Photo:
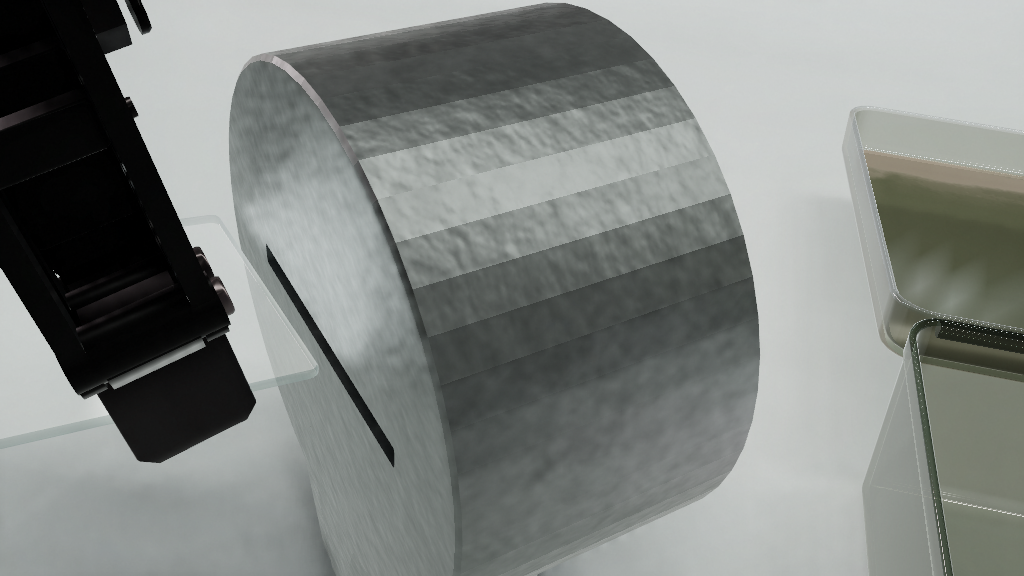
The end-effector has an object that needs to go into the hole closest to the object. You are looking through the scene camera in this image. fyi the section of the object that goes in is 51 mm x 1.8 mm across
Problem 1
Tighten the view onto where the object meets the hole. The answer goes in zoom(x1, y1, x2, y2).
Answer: zoom(0, 36, 540, 576)
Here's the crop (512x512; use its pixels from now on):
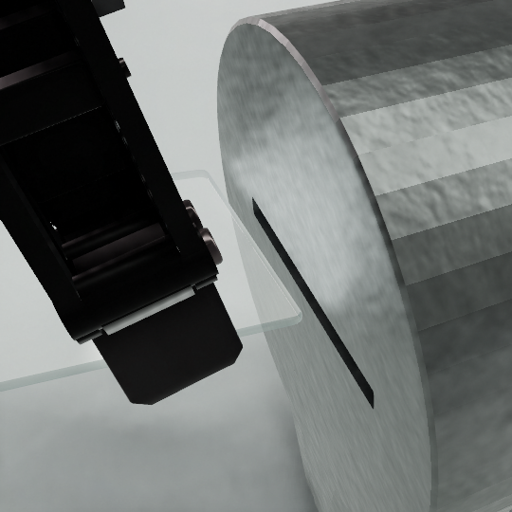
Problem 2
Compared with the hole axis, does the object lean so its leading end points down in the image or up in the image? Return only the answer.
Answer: Down
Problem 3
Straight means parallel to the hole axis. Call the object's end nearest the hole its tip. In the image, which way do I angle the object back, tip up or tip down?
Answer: Tip up
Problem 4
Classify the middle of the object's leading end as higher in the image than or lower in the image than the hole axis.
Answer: Higher
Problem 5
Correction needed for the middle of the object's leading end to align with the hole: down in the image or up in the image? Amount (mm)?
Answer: Down, 12 mm
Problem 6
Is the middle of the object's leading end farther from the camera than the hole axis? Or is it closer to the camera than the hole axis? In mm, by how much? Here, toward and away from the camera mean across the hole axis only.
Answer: Farther, 17 mm
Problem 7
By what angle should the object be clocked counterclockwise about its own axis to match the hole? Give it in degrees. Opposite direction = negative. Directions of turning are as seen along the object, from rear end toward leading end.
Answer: -3.6
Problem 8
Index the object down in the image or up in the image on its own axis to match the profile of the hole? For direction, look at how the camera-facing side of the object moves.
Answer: Down
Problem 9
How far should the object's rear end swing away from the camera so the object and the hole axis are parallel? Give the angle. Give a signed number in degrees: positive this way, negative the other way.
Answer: 5.3
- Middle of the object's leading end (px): (251, 238)
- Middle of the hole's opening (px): (307, 293)
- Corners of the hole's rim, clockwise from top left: (251, 195), (374, 392), (374, 410), (253, 213)
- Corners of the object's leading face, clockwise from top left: (208, 168), (304, 313), (303, 322), (208, 176)
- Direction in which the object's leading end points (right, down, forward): [0.84, -0.17, 0.51]
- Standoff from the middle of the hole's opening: 3 mm
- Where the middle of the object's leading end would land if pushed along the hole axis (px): (264, 234)
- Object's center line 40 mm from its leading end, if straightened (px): (20, 303)
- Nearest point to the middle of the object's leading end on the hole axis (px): (292, 297)
